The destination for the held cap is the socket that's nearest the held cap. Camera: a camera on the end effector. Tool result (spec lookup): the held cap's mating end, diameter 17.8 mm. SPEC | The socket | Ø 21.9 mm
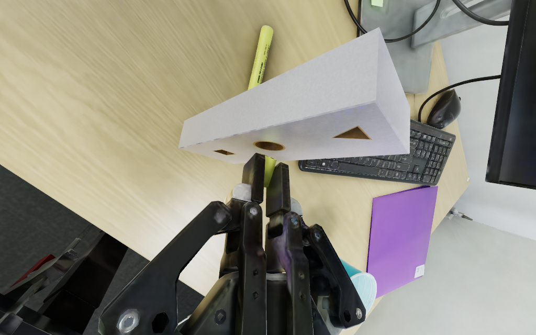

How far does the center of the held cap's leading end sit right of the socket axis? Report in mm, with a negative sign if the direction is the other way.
0
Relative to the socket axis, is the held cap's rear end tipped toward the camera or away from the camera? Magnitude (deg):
Away, 15°
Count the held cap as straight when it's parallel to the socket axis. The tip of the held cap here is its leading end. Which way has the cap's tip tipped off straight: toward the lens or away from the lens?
Toward the lens, by 15°.
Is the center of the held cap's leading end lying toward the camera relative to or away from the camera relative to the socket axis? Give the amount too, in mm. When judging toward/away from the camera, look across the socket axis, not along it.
Hard to tell from this view: probably between 2 mm toward and 10 mm away. A closer look or another angle would help.
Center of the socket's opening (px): (269, 146)
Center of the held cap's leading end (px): (268, 156)
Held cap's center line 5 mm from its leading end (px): (265, 162)
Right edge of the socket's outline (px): (283, 148)
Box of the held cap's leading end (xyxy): [259, 153, 277, 160]
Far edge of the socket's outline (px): (268, 149)
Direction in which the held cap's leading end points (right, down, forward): [0.37, -0.92, -0.10]
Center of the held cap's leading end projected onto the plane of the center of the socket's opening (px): (269, 147)
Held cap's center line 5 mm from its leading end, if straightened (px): (267, 162)
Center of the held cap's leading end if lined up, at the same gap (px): (267, 155)
